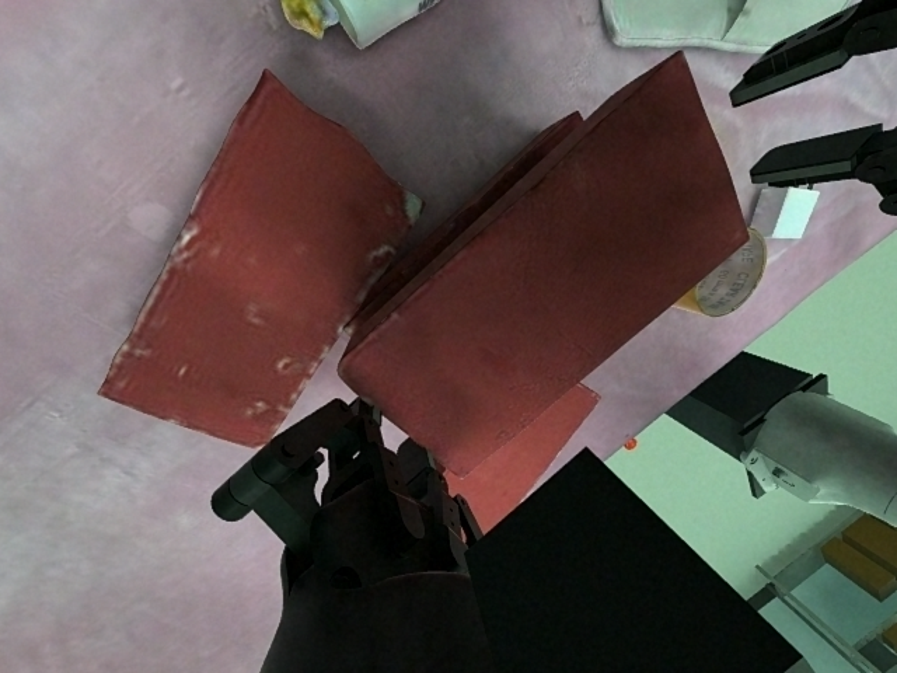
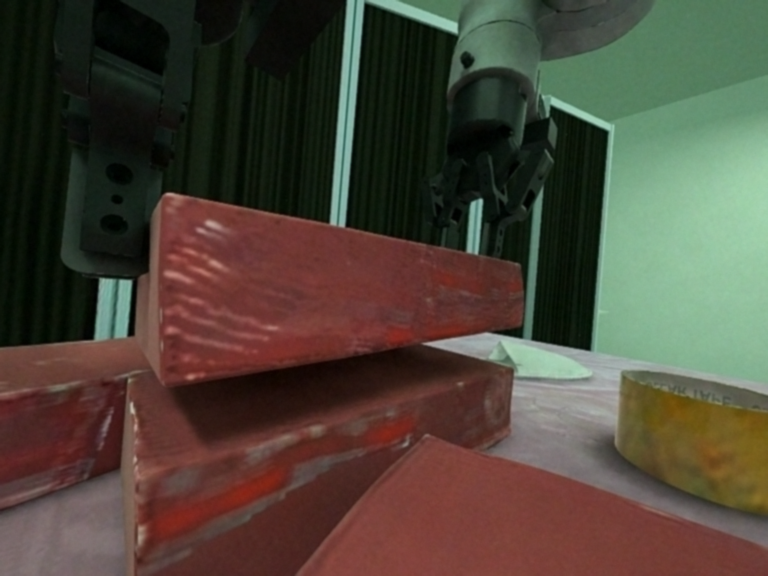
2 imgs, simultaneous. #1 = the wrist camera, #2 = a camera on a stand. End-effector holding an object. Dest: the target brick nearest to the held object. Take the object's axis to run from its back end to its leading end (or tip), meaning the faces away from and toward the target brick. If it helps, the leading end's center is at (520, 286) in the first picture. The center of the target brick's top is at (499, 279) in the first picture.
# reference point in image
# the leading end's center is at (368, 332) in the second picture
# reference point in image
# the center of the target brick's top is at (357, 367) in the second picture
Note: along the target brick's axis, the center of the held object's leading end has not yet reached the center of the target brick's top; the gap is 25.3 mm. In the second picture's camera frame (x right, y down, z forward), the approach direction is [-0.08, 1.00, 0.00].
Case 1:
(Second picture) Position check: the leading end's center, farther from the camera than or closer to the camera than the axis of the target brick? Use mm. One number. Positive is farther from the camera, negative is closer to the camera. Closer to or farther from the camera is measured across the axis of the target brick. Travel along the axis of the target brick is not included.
-1.2
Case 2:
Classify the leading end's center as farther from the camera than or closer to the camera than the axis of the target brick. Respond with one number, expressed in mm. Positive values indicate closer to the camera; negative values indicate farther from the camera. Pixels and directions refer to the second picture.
1.2
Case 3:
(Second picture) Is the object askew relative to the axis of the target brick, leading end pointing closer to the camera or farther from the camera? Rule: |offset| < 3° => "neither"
neither
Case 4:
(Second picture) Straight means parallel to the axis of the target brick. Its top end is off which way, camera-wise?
Away from the camera.
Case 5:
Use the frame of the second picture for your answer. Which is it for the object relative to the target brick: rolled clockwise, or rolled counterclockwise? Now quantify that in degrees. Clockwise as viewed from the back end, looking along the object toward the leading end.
1° counterclockwise
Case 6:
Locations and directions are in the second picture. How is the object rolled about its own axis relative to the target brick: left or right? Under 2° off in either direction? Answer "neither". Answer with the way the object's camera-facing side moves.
neither
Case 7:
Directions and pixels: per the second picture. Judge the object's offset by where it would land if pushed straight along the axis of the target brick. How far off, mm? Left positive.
-5.7 mm
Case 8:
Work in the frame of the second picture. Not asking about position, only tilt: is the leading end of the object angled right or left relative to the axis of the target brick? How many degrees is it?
4° right
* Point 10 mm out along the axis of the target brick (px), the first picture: (504, 281)
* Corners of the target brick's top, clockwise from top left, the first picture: (335, 325), (580, 104), (639, 238), (436, 415)
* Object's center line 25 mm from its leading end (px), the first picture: (535, 292)
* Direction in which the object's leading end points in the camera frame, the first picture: [-0.18, -0.32, 0.93]
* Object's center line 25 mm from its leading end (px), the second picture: (369, 295)
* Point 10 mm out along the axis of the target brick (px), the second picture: (358, 353)
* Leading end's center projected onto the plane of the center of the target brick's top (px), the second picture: (365, 368)
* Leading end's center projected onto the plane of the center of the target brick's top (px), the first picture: (506, 280)
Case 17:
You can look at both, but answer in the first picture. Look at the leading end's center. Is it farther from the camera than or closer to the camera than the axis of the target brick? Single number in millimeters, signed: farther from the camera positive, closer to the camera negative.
5.7
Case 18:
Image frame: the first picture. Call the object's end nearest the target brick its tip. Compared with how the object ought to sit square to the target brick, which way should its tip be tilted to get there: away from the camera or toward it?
Toward it
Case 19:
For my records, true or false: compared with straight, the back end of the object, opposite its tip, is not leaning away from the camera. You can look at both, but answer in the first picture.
True
